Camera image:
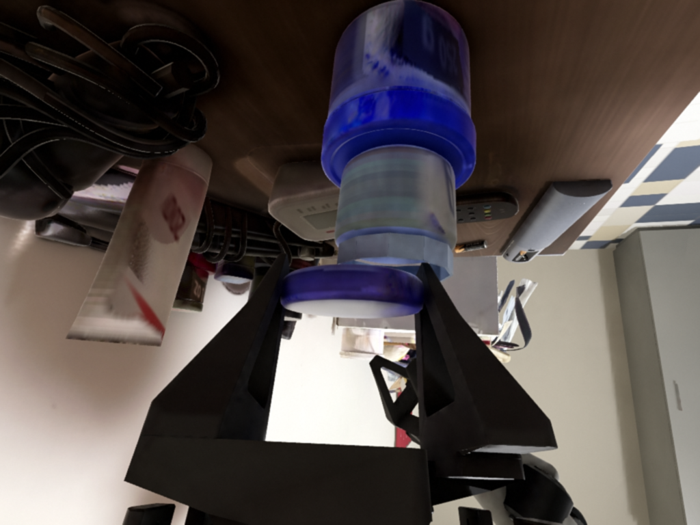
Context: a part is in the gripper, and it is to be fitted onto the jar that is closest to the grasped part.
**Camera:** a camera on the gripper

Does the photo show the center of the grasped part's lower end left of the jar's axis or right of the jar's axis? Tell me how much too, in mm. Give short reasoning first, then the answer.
Leading end at (353, 280), jar at (392, 273)
Gap along the axis ≈ 6.6 mm
Pushed straight on, it lands at (355, 265)
Its miss has a component of 37.8 px left
Scale that way ≈ 2.22 px/mm
Offset = 37.8 / 2.22 = 17.0 mm
So: 17.0 mm left
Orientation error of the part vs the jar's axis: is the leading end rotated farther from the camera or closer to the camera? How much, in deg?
1 degree farther
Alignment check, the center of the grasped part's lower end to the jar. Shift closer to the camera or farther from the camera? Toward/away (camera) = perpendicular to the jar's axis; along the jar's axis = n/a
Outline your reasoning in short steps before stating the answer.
Leading end at (353, 280), jar at (392, 273)
Gap along the axis ≈ 6.6 mm
Pushed straight on, it lands at (355, 265)
Its miss has a component of 5.2 px closer to the camera
Scale that way ≈ 0.54 px/mm
Offset = 5.2 / 0.54 = 9.6 mm
So: Farther
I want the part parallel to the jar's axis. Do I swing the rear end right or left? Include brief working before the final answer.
Leading end at (353, 280)
10 mm back along its center line: (352, 303)
If it were straight, that would be at (352, 303)
The difference has a component of 0.8 px right
At about 2.34 px/mm, that's 0.8 / 2.34 = 0.3 mm
Its rear end leans asin(0.3 / 10) = 2° that way, so its leading end points left
So: Left
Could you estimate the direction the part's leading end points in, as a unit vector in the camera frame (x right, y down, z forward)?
[0.05, -0.96, 0.28]
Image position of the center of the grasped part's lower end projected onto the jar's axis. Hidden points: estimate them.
(391, 287)
